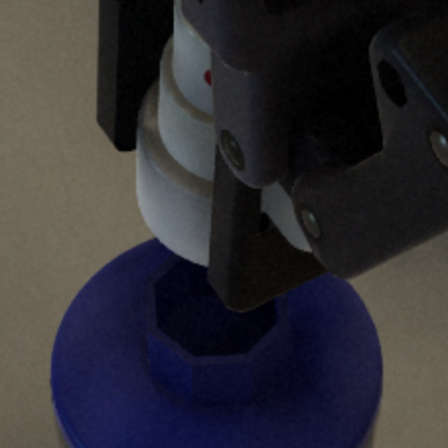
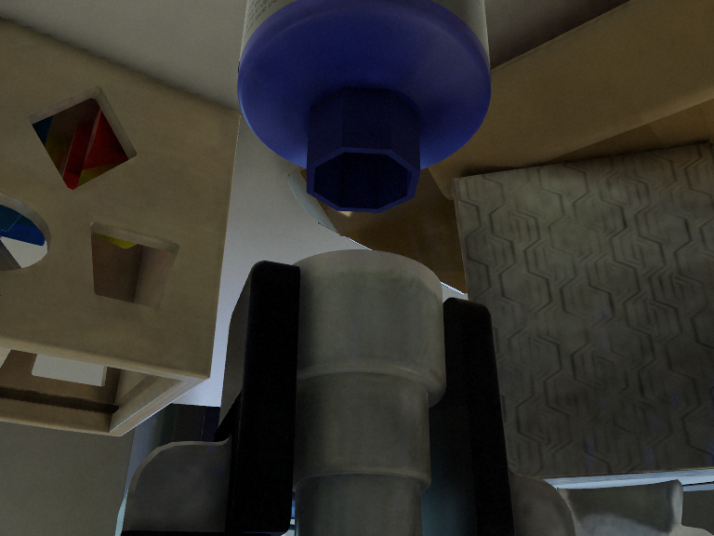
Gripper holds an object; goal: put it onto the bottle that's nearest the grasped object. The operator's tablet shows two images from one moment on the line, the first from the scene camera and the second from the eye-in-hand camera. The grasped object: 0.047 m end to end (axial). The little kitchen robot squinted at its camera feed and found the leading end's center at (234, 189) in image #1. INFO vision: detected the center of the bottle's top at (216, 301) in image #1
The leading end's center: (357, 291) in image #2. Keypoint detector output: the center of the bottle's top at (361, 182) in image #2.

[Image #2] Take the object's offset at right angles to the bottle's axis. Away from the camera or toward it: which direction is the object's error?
Toward the camera.
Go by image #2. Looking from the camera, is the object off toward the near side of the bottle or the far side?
Near side
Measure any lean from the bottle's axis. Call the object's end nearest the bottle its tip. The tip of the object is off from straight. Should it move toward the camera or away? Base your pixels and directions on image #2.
toward
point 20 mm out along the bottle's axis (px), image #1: (214, 232)
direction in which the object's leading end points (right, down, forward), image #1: [-0.07, 0.53, 0.84]
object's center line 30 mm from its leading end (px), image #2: (356, 478)
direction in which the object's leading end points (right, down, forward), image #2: [0.01, -0.87, 0.49]
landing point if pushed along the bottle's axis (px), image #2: (360, 167)
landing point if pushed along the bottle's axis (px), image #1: (236, 276)
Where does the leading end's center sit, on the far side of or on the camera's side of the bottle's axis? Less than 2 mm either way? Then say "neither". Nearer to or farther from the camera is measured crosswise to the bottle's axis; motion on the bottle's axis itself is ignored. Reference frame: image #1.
far side
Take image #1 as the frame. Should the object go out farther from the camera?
No
